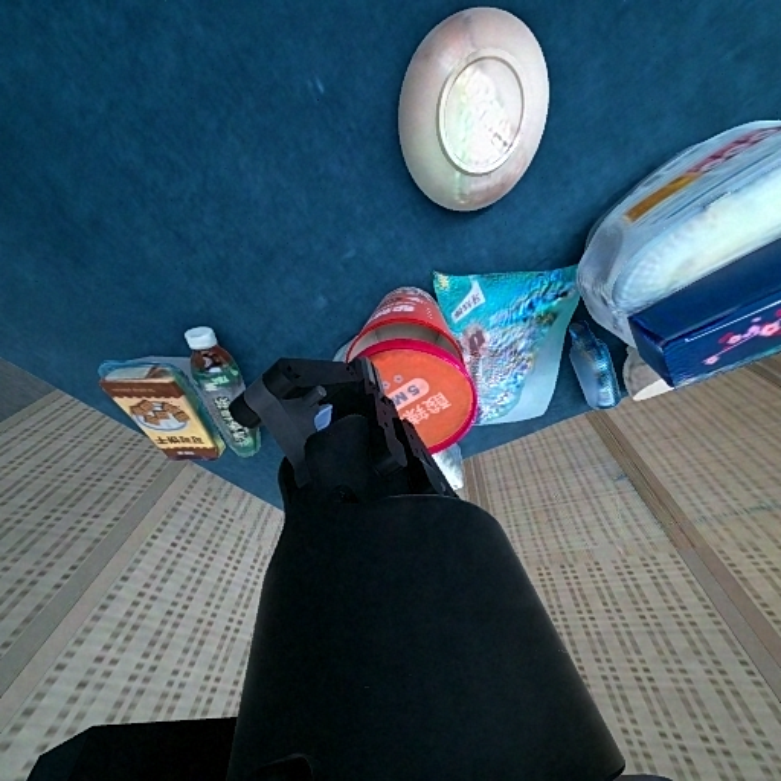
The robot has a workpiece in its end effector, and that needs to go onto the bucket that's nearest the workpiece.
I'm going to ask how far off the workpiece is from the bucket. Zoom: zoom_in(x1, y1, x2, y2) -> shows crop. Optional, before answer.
zoom_in(260, 270, 510, 520)
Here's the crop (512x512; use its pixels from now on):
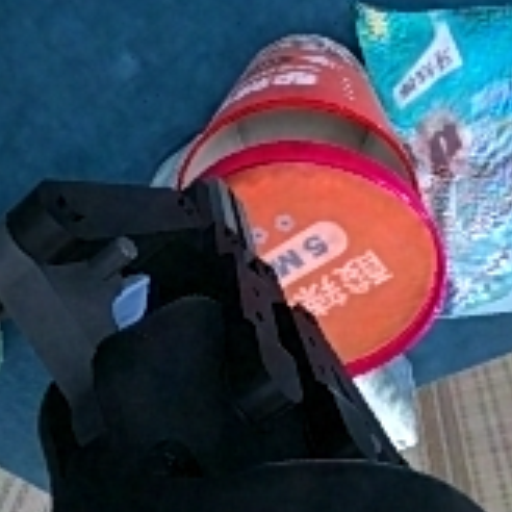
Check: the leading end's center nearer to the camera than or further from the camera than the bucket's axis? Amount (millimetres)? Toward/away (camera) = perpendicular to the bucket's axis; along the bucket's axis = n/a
Further, 7.9 mm
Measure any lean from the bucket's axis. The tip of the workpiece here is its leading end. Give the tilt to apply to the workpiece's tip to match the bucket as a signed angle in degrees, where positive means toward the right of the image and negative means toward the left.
+7°
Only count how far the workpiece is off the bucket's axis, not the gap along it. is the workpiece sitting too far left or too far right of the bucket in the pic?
too far right
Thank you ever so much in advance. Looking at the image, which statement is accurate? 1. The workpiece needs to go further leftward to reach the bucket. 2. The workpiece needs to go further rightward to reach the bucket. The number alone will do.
1
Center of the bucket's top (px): (295, 219)
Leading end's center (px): (299, 266)
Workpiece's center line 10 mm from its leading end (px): (301, 282)
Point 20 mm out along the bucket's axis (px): (293, 246)
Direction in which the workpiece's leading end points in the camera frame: [-0.05, -0.62, 0.78]
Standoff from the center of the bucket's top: 23.1 mm
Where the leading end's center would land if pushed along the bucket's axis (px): (300, 233)
